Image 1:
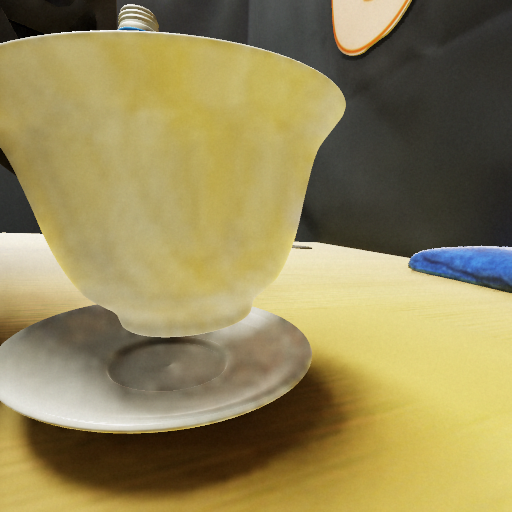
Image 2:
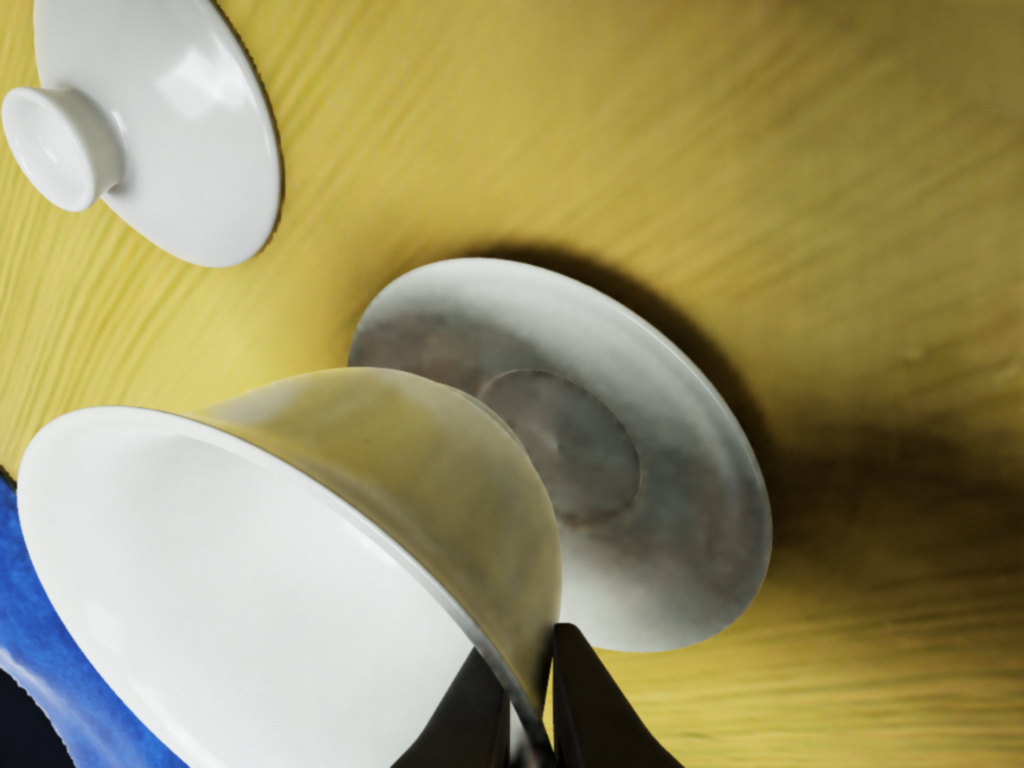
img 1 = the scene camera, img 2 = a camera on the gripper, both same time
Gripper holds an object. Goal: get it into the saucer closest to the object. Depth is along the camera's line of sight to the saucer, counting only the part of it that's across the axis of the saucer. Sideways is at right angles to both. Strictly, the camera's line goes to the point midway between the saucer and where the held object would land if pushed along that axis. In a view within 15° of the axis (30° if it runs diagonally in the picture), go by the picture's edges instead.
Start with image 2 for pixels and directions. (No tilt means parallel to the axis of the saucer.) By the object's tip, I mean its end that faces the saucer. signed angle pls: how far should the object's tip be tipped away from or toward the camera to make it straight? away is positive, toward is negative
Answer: -5°
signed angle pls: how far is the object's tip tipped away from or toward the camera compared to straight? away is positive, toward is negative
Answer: +5°
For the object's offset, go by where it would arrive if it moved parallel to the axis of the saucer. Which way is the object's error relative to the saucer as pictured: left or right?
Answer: Left
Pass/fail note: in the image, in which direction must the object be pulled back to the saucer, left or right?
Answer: Right
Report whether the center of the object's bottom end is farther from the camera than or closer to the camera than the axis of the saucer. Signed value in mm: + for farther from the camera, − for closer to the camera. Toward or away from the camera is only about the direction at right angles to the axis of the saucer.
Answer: -0.5
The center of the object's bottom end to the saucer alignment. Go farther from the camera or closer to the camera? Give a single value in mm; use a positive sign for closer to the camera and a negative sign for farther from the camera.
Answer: -0.5
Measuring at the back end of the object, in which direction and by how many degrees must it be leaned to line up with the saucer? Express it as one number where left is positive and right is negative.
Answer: +3°
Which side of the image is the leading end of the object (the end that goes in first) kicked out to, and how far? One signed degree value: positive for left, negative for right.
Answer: 3°
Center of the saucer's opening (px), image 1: (171, 333)
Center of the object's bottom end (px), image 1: (188, 312)
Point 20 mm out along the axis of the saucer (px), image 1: (173, 273)
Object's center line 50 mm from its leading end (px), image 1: (175, 133)
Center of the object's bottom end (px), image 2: (448, 464)
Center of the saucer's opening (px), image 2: (529, 478)
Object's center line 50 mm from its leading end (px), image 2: (271, 673)
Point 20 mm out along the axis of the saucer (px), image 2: (474, 546)
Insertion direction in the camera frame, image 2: [0.50, -0.52, 0.69]
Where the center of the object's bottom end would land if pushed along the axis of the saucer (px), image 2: (479, 431)
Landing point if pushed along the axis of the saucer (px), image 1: (187, 348)
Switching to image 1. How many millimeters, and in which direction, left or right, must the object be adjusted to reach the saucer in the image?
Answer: 4.9 mm, left
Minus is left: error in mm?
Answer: 4.9 mm
